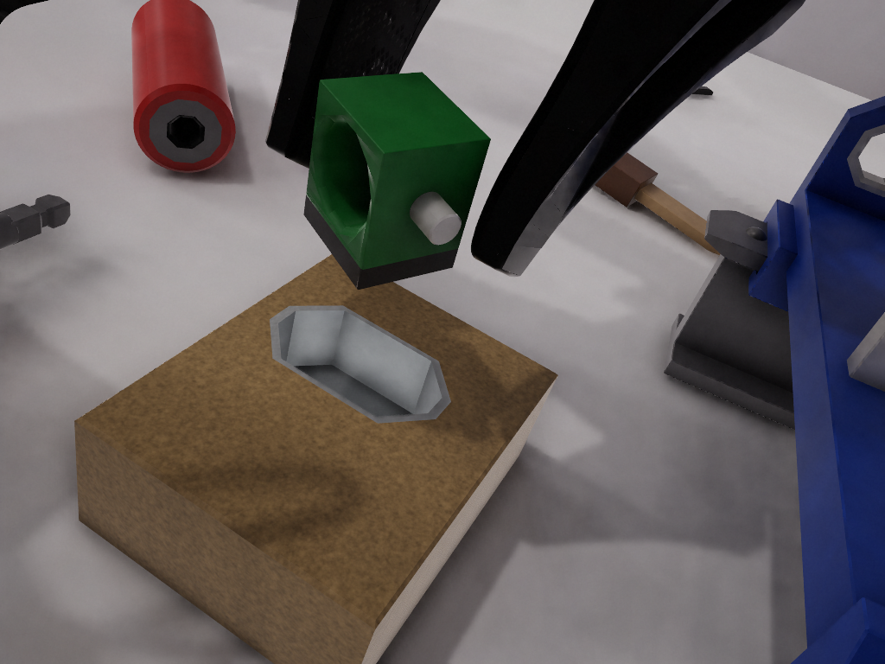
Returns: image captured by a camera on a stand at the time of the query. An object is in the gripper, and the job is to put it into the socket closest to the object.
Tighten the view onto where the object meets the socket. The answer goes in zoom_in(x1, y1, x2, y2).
zoom_in(80, 10, 580, 510)
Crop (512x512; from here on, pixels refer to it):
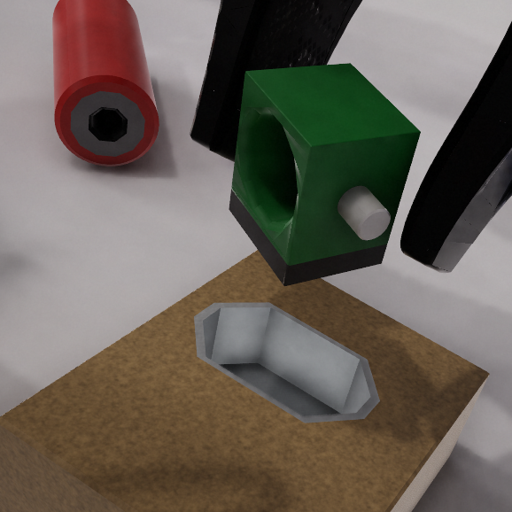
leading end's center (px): (304, 237)
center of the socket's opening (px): (285, 358)
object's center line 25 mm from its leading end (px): (330, 114)
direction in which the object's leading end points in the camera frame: [-0.22, 0.70, 0.68]
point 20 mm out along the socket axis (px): (306, 279)
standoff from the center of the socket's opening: 28.3 mm
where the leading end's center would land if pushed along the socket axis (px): (275, 352)
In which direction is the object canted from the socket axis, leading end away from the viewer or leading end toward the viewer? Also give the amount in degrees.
away, 5°
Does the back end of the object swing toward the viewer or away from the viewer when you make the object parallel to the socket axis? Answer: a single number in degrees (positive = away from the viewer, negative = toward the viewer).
5
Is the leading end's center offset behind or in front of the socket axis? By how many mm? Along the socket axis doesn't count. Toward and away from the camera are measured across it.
behind, 0.8 mm
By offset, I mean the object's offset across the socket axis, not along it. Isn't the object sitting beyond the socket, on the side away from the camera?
Yes
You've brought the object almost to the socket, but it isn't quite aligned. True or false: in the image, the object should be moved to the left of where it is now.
False
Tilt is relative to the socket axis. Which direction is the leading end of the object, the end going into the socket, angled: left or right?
right
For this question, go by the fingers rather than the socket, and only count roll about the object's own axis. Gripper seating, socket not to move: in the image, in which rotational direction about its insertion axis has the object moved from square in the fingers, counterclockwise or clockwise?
Clockwise
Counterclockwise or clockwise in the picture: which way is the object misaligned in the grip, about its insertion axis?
clockwise
